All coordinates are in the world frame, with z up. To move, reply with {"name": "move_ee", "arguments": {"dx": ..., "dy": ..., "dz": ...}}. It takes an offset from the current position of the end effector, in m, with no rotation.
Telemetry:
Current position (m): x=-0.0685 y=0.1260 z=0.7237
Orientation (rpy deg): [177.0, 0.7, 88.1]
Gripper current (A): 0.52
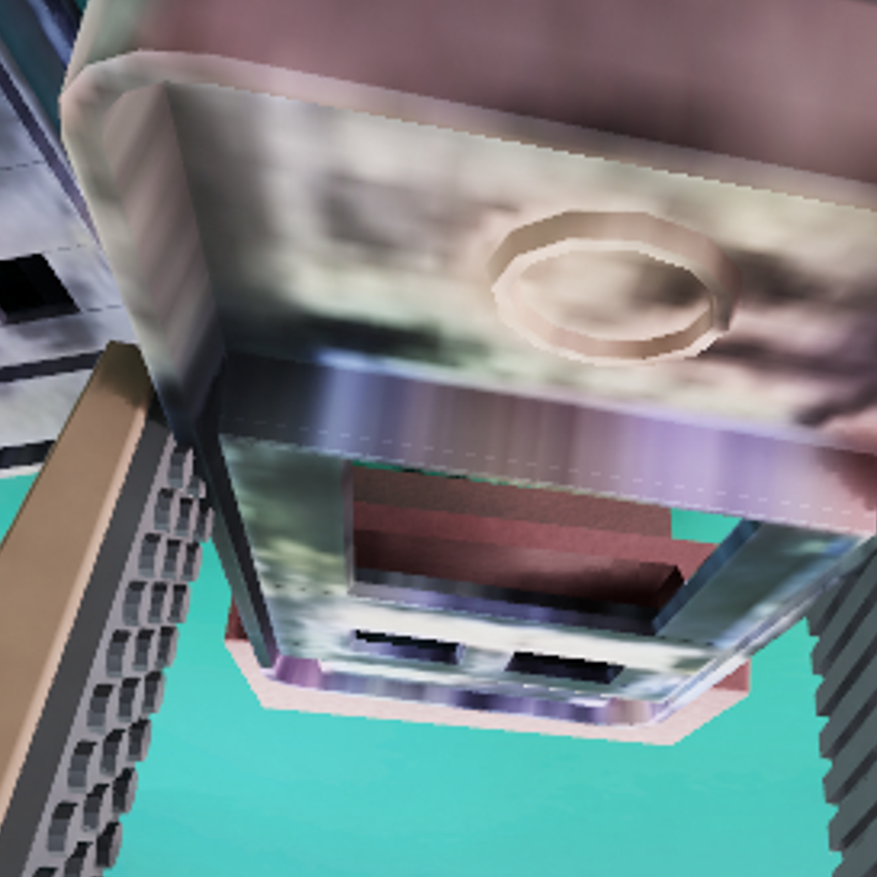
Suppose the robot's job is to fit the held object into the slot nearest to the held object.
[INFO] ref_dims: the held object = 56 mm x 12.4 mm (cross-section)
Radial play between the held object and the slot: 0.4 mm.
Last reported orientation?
[177.0, 0.7, 88.1]
